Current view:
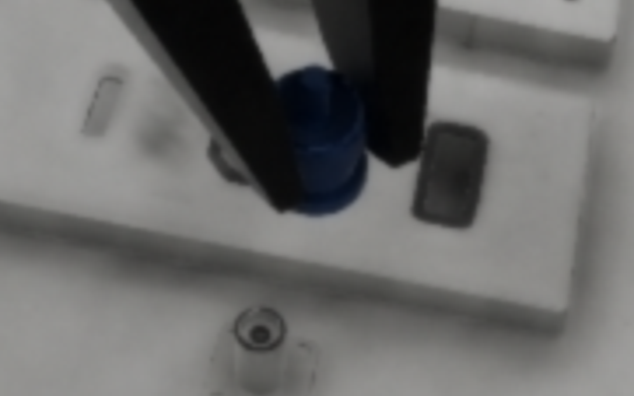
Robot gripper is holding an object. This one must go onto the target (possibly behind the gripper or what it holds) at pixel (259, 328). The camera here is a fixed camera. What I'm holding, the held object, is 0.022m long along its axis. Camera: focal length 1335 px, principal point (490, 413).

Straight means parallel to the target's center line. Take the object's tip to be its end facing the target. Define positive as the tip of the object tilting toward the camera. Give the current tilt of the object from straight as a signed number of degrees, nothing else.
-6

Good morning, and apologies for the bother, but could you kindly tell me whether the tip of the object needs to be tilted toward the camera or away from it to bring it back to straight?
Toward

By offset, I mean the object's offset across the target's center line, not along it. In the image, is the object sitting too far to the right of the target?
Yes
